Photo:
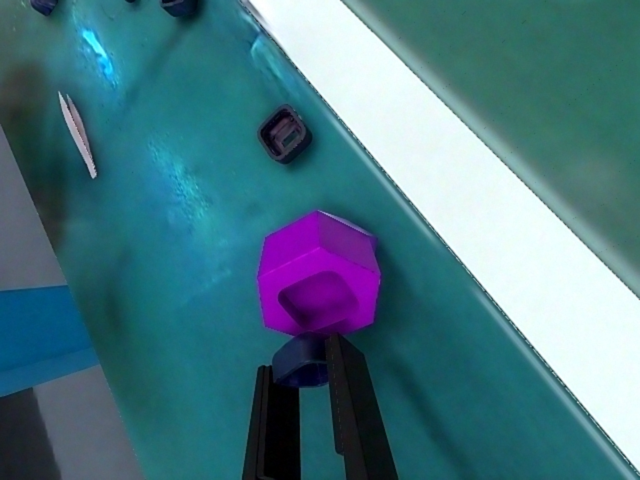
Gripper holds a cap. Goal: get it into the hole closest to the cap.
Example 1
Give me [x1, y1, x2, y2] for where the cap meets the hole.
[210, 230, 390, 410]
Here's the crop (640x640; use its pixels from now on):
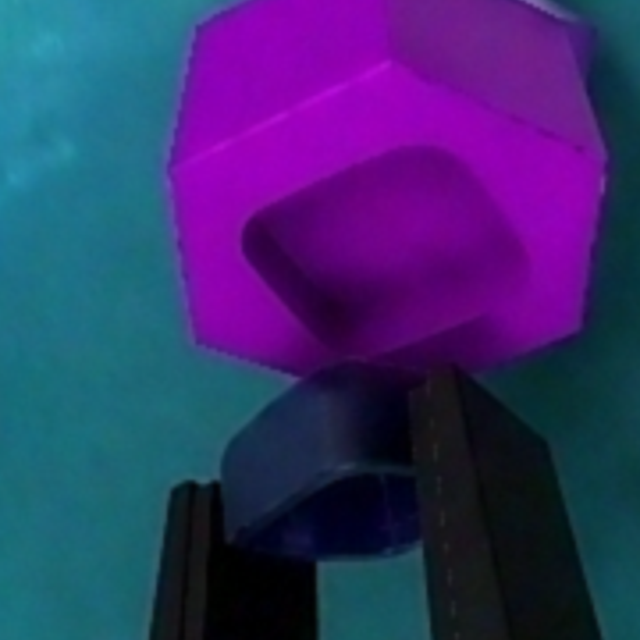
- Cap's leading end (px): (352, 402)
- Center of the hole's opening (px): (389, 258)
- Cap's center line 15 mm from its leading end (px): (370, 515)
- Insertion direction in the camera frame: [-0.04, -0.55, 0.83]
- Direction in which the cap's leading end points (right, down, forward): [-0.18, -0.73, 0.66]
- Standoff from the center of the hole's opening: 6 mm
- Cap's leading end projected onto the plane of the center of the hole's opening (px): (352, 367)

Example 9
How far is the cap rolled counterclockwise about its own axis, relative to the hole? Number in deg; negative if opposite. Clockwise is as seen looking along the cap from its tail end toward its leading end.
26

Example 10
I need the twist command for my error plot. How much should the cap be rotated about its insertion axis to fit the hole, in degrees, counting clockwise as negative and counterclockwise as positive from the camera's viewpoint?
-26°

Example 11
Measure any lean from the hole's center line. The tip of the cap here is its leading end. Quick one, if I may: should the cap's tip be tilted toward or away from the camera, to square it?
Away

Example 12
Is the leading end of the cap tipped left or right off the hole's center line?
Left

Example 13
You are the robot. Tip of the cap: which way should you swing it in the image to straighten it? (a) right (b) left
a

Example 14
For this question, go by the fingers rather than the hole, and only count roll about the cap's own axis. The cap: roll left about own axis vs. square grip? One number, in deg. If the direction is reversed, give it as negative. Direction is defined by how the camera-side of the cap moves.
21

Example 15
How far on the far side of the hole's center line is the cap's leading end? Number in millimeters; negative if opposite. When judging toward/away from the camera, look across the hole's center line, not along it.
21

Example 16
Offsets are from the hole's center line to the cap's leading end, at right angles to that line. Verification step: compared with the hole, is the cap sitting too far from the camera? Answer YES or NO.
YES
